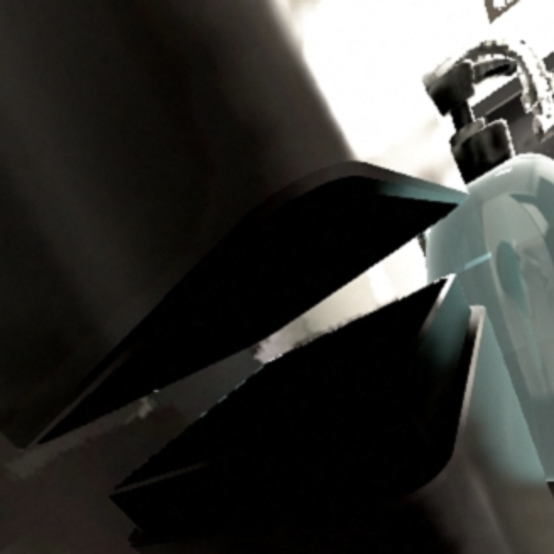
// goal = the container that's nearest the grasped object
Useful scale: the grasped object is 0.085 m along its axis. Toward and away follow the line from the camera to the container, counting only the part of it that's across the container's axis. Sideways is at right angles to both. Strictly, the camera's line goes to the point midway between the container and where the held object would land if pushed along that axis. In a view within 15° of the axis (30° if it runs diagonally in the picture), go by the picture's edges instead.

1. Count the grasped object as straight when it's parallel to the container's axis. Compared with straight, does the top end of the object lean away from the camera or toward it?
away

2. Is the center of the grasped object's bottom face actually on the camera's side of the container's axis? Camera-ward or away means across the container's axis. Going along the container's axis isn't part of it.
Yes

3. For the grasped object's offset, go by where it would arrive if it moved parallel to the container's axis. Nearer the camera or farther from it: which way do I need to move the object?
Farther from it.

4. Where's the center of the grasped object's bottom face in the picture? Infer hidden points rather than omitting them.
(274, 311)

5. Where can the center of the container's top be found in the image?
(298, 371)

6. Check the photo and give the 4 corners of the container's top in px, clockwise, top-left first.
(96, 500), (272, 357), (457, 270), (380, 416)

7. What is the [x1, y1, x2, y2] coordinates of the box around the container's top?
[96, 270, 457, 500]

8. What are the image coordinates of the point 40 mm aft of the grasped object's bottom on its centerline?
(113, 59)

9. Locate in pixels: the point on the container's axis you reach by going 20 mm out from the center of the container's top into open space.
(235, 276)

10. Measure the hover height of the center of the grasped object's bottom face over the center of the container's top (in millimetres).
11.9 mm

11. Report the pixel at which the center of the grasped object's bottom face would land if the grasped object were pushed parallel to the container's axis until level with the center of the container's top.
(310, 368)

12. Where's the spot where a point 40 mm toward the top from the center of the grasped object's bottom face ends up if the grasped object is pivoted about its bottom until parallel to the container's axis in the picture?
(95, 29)
